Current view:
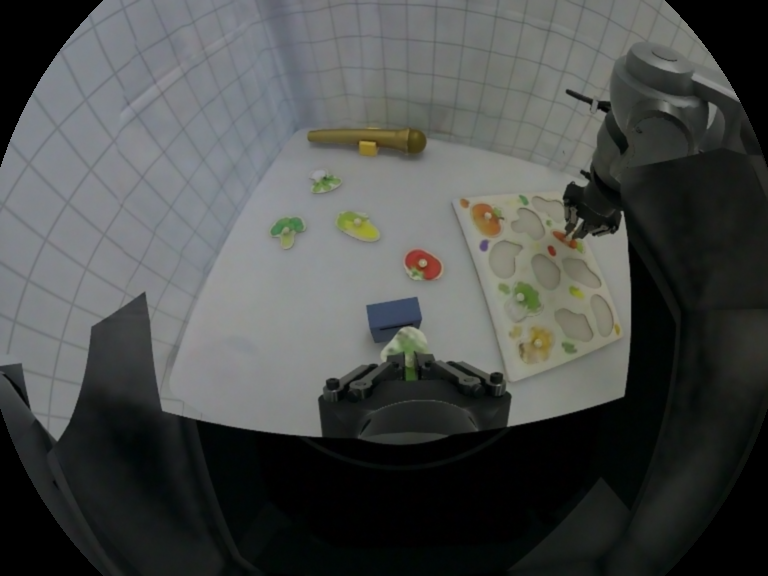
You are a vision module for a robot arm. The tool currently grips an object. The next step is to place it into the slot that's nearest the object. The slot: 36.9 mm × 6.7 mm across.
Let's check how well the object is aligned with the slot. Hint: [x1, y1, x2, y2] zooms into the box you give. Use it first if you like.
[350, 300, 460, 410]
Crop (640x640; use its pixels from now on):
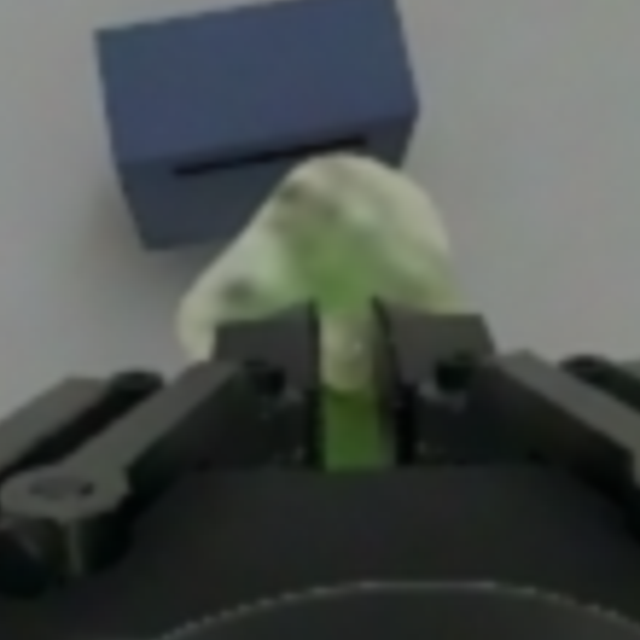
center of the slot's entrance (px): (271, 156)
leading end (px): (328, 161)
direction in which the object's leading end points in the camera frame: [-0.04, -0.72, 0.70]
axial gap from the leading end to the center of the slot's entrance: 10.6 mm
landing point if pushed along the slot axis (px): (316, 101)
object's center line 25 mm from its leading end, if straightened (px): (356, 308)
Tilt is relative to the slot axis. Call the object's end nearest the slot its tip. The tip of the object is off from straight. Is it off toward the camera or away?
away
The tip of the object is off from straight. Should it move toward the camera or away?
toward
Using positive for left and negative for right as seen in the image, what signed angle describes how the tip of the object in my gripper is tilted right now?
-4°
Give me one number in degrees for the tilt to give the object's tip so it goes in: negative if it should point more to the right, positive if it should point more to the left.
+4°
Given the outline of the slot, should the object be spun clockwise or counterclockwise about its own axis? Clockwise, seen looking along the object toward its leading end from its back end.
clockwise
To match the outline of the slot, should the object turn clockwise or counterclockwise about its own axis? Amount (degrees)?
8° clockwise
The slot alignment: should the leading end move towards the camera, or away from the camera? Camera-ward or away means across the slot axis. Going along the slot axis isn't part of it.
away
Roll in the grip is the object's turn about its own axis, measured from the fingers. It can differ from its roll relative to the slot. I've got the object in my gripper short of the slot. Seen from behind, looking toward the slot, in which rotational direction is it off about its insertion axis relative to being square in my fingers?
Counter-clockwise
